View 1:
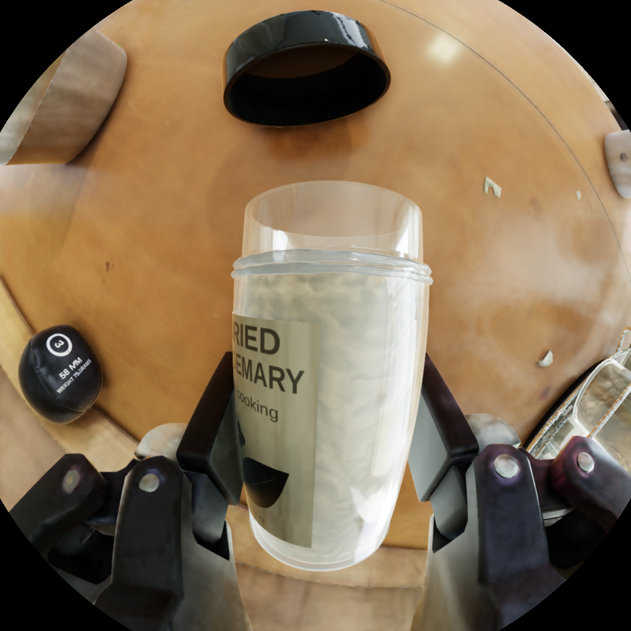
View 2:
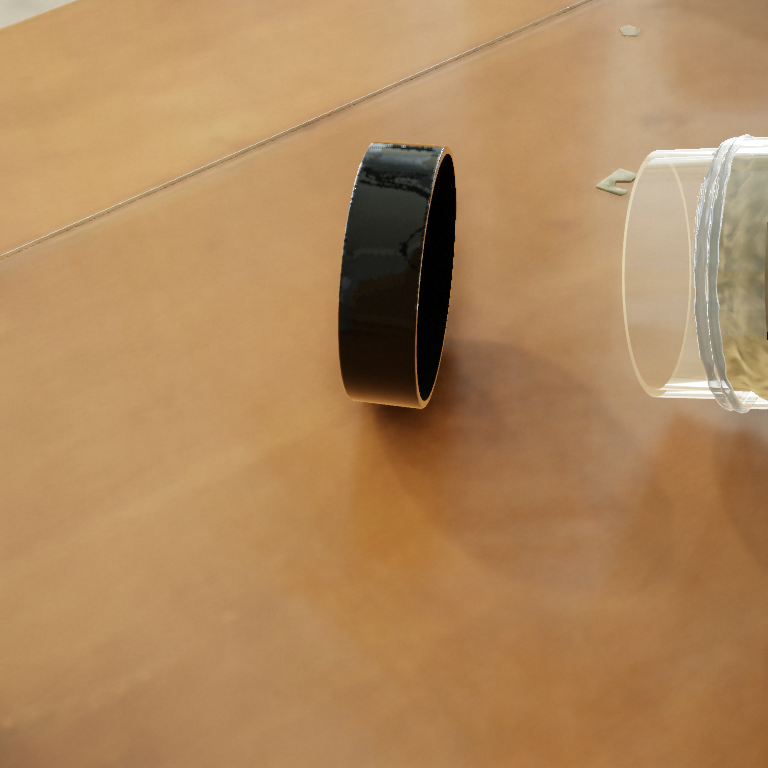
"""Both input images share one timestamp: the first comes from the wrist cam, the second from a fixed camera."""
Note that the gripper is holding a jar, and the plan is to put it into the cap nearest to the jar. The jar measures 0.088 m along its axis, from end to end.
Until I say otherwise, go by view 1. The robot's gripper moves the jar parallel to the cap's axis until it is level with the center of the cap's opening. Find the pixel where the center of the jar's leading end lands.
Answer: (308, 85)
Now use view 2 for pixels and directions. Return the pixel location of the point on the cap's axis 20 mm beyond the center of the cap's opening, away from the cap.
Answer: (556, 289)
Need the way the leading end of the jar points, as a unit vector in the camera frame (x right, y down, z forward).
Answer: [-0.90, -0.03, 0.44]
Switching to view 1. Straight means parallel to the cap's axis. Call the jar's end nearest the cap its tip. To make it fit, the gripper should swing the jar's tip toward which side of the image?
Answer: Left
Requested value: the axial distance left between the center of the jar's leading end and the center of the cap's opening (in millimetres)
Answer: 36
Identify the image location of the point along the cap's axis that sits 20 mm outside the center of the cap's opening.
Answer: (320, 157)
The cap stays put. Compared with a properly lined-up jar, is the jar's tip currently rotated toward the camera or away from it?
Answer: The tip is rotated 15° away from the camera.
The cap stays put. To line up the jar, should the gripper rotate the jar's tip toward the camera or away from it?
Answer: Rotate the tip 15° toward the camera.
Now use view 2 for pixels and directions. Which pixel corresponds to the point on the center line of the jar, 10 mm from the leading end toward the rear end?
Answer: (720, 274)
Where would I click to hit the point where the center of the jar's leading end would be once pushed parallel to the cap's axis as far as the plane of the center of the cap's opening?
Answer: (437, 253)
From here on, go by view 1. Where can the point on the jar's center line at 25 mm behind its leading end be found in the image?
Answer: (330, 327)
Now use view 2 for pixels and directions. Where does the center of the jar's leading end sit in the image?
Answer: (659, 274)
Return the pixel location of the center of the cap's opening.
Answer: (437, 278)
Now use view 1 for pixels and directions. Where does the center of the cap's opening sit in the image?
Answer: (308, 94)
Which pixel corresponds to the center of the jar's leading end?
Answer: (333, 218)
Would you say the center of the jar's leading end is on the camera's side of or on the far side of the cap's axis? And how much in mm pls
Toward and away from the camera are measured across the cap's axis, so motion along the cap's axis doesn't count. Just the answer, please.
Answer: 5 mm to the camera's side
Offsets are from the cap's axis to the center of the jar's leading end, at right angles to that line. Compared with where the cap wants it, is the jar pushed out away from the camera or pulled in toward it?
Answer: Pulled in
